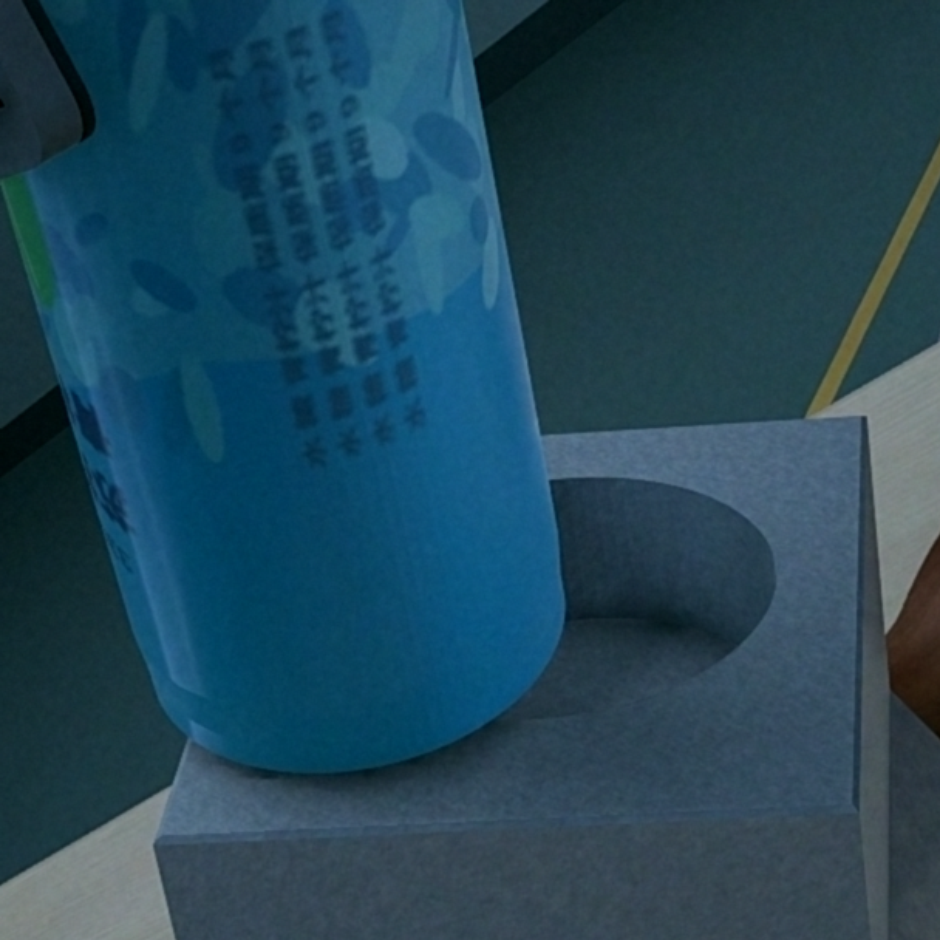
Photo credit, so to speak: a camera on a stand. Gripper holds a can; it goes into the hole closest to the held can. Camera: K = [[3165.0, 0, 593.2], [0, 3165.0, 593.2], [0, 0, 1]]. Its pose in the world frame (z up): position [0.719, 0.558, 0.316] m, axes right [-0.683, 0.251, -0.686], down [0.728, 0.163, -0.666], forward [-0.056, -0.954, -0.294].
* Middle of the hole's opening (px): x=553, y=591
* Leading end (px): x=358, y=631
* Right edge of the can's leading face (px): x=563, y=592
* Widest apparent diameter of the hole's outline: 447 px
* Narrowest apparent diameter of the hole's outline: 236 px
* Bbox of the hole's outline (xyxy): [332, 477, 776, 719]
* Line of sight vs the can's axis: 51.4 deg
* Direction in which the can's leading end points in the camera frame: [0.13, 0.77, 0.63]
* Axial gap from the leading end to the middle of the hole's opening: 5.0 mm
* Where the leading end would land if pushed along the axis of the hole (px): x=364, y=665
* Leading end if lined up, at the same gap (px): x=548, y=557
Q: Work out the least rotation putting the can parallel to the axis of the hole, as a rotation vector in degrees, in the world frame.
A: [5, -3, 4]
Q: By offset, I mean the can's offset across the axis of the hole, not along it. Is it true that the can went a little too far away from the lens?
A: No
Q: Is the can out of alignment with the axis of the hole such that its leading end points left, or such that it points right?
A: Right
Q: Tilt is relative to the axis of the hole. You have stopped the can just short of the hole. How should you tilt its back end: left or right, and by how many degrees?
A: Right, 1.9°
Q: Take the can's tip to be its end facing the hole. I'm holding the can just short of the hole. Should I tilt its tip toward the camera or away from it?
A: Toward the camera.
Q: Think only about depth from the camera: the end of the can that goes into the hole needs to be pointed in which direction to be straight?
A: Toward the camera
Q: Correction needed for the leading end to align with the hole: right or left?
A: Right
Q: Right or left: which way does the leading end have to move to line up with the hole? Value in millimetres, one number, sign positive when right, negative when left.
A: 24.6
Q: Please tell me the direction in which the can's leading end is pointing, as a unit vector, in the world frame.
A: [0.43, -0.44, -0.79]
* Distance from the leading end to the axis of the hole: 26.5 mm
